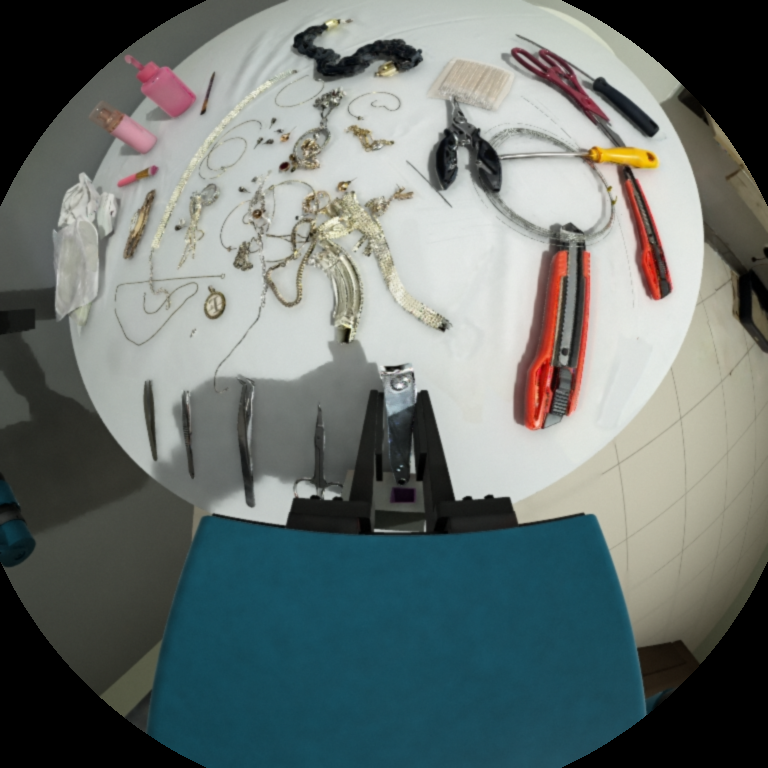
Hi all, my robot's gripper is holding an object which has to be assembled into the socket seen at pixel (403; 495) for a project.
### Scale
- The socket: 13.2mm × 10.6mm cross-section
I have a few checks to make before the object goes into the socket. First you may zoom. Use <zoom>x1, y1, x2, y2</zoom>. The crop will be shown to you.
<zoom>360, 430, 460, 530</zoom>
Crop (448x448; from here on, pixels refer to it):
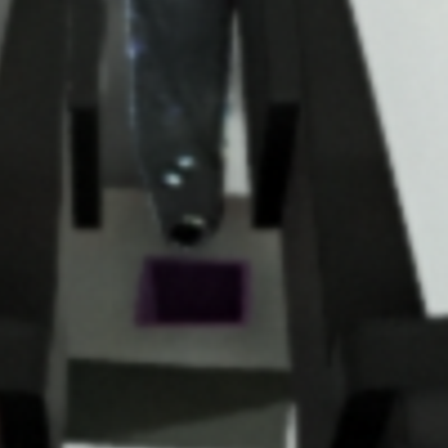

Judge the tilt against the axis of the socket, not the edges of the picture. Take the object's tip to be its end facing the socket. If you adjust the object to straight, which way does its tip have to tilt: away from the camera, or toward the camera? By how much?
Away from the camera, 7 degrees

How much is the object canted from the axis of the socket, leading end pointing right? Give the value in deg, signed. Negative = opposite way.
0

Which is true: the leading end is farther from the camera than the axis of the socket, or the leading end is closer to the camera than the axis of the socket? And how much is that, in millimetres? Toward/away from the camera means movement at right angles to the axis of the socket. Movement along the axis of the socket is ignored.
10 mm farther

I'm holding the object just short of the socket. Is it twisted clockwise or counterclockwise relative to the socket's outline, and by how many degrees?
Counterclockwise, 6 degrees.

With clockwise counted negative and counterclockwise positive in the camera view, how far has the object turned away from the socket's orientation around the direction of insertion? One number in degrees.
+6°
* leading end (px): [186, 234]
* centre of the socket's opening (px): [194, 293]
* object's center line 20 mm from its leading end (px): [184, 123]
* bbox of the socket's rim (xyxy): [141, 260, 245, 326]
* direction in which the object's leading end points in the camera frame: [0.04, 0.91, 0.40]
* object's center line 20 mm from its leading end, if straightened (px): [183, 136]
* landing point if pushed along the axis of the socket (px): [186, 239]
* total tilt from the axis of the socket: 7°
